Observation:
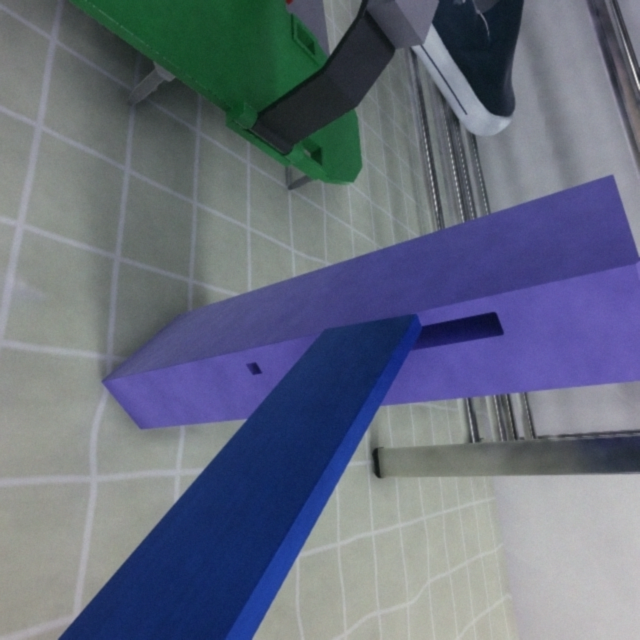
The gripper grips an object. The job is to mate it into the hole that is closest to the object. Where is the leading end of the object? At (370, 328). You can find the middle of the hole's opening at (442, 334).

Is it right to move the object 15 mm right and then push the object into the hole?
No. Tilt the object's back end 4° right, pivoting on its leading end. Then make that move, and guide it straight in.
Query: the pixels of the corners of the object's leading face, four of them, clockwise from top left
(324, 328), (417, 312), (423, 328), (331, 342)
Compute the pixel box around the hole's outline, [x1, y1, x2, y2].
[386, 311, 504, 353]
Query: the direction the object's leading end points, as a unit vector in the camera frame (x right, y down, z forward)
[0.45, -0.50, 0.74]
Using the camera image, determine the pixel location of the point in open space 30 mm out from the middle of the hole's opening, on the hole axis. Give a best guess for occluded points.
(411, 428)
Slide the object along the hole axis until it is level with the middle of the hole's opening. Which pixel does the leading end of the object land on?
(380, 309)
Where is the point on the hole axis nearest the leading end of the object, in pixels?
(435, 354)
